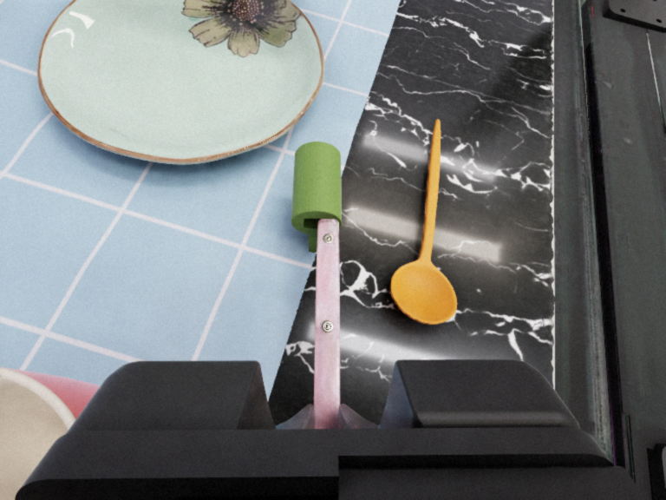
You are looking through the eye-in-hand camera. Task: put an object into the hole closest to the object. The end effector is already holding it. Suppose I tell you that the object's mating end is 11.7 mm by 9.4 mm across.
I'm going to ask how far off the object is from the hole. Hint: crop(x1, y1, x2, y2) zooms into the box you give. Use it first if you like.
crop(290, 180, 390, 280)
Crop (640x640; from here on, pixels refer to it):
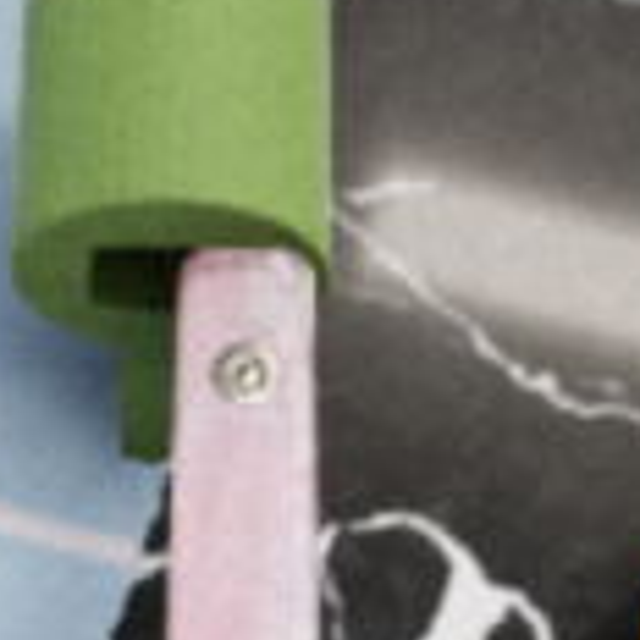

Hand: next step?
Turn the object 3° clockwise, as seen from its back end. Shift the object 6.4 mm left and 3.6 mm farther from the camera. Then slide it straight in.

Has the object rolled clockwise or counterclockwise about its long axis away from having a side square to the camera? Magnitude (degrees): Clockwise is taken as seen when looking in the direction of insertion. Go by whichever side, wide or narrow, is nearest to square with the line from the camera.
Clockwise, 2°
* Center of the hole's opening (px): [171, 279]
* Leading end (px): [245, 267]
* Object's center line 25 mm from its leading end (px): [243, 538]
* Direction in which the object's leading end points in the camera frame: [0.00, -0.91, 0.41]
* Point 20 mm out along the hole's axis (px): [167, 491]

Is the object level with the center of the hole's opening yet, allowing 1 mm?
Yes
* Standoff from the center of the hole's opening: 0.6 mm
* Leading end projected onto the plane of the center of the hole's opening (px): [245, 261]
